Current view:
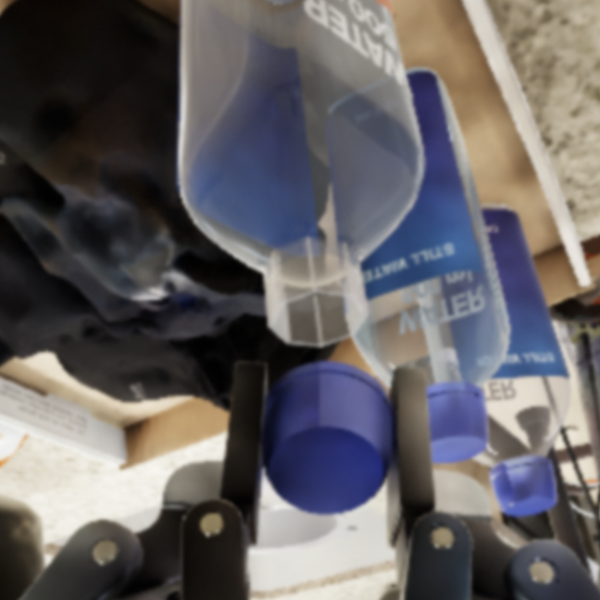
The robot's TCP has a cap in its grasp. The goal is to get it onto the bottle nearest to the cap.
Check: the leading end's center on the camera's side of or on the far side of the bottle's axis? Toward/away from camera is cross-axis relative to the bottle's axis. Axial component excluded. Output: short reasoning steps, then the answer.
Leading end at (327, 414), bottle at (318, 320)
Gap along the axis ≈ 26.1 mm
Pushed straight on, it lands at (315, 326)
Its miss has a component of 5.9 px away from the camera
Scale that way ≈ 2.18 px/mm
Offset = 5.9 / 2.18 = 2.7 mm
Answer: far side
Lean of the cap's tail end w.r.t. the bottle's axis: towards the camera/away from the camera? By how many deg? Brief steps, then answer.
If it were straight, the cap would be seen about 63° from end-on
It's seen about 36° from end-on
Its tail end leans 63 - 36 = 27° towards the camera, so its leading end points away from the camera
Answer: towards, 27°
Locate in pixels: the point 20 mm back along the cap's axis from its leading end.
(326, 468)
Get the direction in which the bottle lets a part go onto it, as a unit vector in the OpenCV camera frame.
[-0.11, -0.87, 0.49]
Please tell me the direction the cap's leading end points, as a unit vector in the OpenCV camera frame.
[0.01, -0.55, 0.83]
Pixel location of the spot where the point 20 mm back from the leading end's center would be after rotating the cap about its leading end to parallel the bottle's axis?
(336, 491)
